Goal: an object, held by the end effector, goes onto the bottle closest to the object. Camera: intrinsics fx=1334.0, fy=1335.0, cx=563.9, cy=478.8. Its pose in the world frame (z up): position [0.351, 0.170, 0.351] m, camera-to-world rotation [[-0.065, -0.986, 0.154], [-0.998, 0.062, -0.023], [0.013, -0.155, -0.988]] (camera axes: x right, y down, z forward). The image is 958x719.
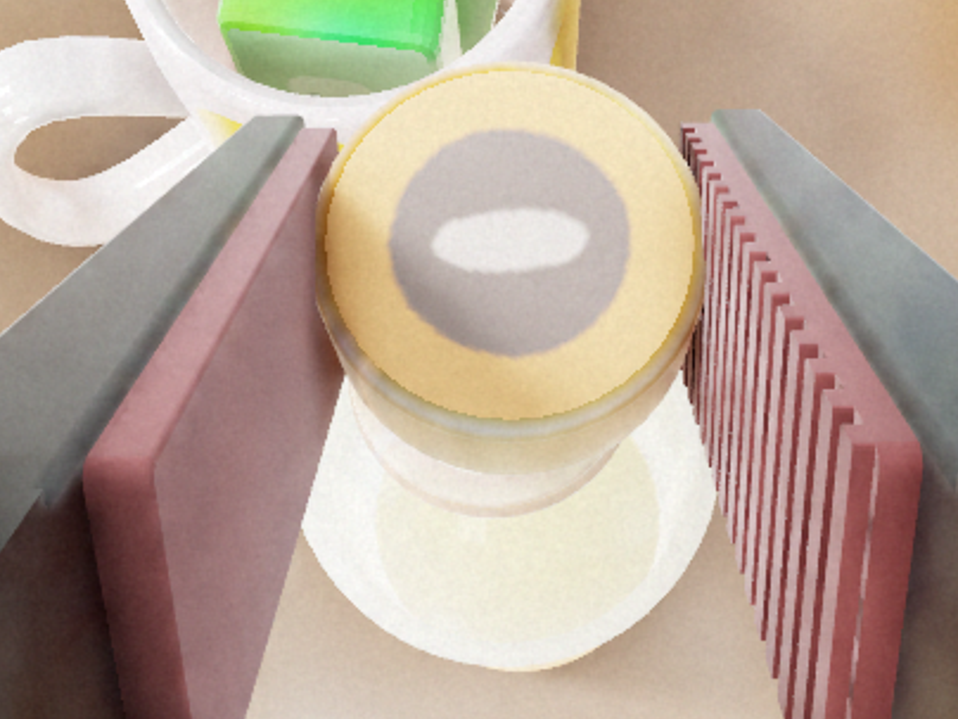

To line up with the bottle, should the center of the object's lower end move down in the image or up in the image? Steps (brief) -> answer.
Lower end at [512, 297], bottle at [491, 363]
Gap along the axis ≈ 36.6 mm
Pushed straight on, it lands at [520, 388]
Its miss has a component of 25.4 px down in the image
Scale that way ≈ 8.4 px/mm
Offset = 25.4 / 8.4 = 3.0 mm
So: up
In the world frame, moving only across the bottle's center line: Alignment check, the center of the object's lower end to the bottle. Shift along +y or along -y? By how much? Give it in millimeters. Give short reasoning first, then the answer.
Move right ≈ -3.4 mm, along [-0.07, -1.00, 0.00]
Move down in the image ≈ -3.0 mm, along [-1.00, 0.07, 0.00]
y: -3.4 × -1.0 + -3.0 × 0.07 = 3.2 mm
So: 3.2 mm +y
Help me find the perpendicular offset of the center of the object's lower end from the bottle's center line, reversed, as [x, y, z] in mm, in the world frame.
[3.2, 3.2, 0.0]
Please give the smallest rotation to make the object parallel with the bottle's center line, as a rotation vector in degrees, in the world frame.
[-1, -2, 0]
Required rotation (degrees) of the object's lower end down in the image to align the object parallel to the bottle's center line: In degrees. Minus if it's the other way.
-2
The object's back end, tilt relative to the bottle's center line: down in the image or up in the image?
up
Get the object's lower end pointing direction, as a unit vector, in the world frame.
[-0.04, 0.02, -1.00]
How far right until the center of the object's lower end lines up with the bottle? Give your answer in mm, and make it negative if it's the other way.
-3.4
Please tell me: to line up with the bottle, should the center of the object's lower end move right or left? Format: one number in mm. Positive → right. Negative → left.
-3.4
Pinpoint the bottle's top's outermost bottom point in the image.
[490, 505]
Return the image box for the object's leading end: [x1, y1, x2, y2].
[330, 129, 693, 475]
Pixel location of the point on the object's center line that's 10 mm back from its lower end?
[511, 257]
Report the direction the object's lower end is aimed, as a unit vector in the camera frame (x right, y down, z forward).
[-0.03, 0.20, 0.98]
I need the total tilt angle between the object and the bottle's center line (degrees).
3
